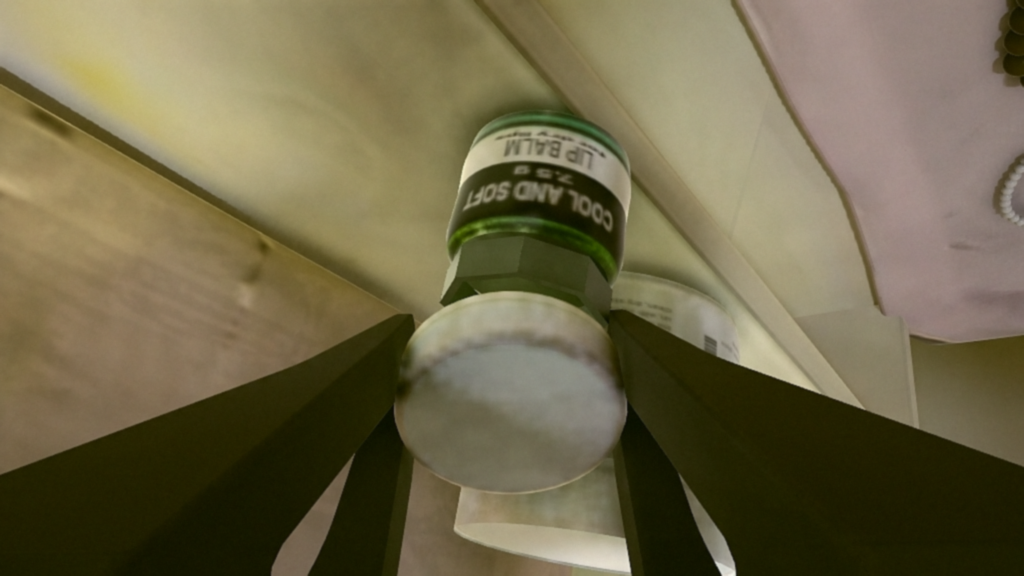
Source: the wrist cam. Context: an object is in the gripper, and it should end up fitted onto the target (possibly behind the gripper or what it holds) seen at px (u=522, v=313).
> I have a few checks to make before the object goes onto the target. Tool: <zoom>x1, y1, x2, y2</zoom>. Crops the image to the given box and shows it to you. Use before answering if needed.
<zoom>340, 200, 700, 560</zoom>
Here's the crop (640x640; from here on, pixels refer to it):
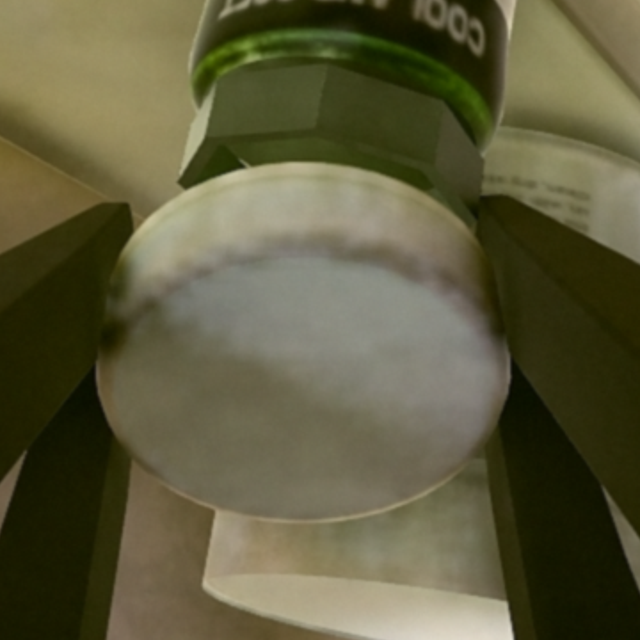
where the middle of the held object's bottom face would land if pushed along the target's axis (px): (327, 184)
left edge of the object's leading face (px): (105, 297)
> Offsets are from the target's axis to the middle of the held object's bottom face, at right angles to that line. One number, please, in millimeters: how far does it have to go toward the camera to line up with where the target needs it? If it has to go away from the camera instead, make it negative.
-3.7 mm
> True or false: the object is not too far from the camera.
True
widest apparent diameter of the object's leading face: 392 px
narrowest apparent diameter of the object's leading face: 286 px
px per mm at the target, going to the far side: 4.6
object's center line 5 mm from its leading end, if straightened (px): (292, 374)
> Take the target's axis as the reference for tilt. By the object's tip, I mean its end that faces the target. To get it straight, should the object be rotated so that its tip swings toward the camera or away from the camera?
Toward the camera
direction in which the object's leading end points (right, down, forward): [0.00, -0.60, 0.80]
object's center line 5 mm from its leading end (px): (303, 360)
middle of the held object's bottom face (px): (302, 316)
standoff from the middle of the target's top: 12.4 mm
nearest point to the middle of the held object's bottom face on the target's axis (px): (300, 330)
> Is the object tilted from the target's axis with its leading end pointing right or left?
left
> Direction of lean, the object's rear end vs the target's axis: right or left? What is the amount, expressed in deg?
right, 7°
